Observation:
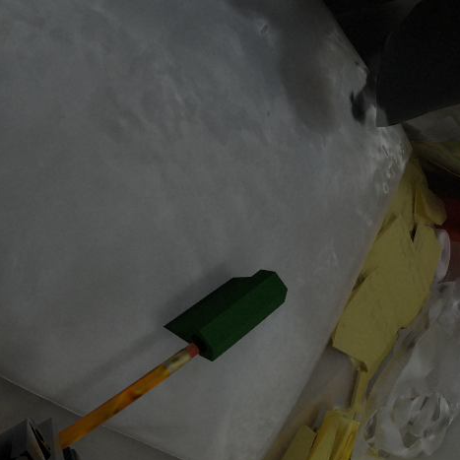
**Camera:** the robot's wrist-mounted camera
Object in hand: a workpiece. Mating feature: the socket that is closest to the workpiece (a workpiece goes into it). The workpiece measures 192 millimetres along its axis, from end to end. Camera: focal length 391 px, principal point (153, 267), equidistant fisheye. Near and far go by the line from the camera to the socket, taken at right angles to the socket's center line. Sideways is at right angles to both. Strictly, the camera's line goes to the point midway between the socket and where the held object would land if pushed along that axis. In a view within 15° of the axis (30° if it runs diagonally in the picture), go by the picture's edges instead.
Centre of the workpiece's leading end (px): (195, 347)
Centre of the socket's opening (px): (199, 343)
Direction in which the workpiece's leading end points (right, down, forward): [0.79, -0.48, 0.39]
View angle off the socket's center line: 69.0 deg
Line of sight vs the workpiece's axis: 68.7 deg
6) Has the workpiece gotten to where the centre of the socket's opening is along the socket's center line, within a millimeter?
Yes
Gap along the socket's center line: 0.2 mm
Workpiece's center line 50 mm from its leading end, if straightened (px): (111, 408)
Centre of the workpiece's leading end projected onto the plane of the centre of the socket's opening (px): (196, 347)
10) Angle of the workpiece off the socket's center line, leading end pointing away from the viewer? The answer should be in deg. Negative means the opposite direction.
1.0
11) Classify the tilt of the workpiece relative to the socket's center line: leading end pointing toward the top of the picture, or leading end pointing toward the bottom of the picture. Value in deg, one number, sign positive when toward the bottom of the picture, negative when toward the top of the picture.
0.4
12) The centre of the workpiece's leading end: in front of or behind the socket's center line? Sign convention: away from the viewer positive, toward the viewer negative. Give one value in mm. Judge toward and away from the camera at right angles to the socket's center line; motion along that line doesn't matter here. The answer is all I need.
6.1
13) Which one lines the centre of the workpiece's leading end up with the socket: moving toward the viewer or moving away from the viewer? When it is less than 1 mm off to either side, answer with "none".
Toward
